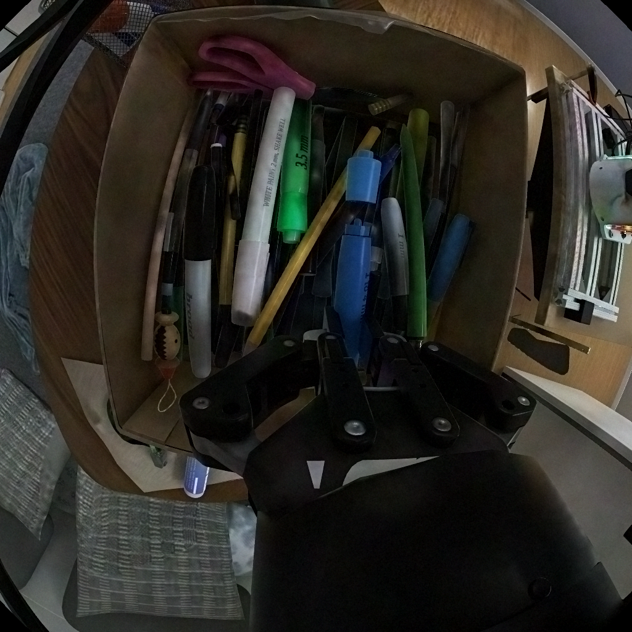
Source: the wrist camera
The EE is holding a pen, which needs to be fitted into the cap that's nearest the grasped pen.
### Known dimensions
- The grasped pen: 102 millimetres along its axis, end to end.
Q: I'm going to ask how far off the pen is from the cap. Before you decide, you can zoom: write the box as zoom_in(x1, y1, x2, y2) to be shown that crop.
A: zoom_in(280, 180, 410, 310)
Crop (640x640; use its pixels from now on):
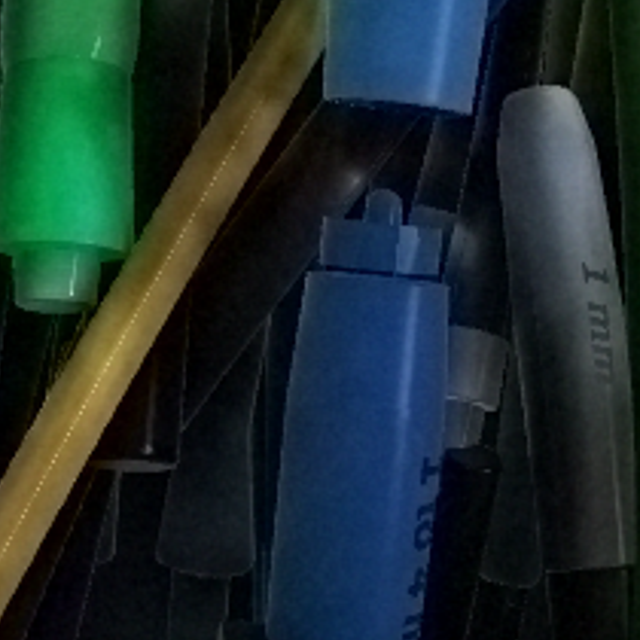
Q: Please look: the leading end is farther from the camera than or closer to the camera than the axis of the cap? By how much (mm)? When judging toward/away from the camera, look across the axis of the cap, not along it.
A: Hard to tell from this view: somewhere between 5 mm closer and 16 mm farther. I'd look again from closer, or from another side.
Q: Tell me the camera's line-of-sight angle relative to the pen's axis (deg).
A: 88.7
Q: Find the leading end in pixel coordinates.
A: (385, 189)
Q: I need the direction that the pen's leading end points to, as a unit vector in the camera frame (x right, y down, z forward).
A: [0.07, -0.95, -0.32]
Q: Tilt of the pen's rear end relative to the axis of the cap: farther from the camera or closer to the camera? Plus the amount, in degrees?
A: 0.8° closer
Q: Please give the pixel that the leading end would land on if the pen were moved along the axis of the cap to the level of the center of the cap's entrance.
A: (394, 107)
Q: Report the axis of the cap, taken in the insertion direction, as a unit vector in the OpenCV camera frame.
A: [0.09, -0.94, -0.33]
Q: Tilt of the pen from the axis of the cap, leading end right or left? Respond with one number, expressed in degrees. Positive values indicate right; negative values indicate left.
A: -1.2
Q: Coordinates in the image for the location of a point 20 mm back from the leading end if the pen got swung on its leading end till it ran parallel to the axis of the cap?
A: (365, 370)
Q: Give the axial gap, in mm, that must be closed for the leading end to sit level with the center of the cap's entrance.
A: 9 mm
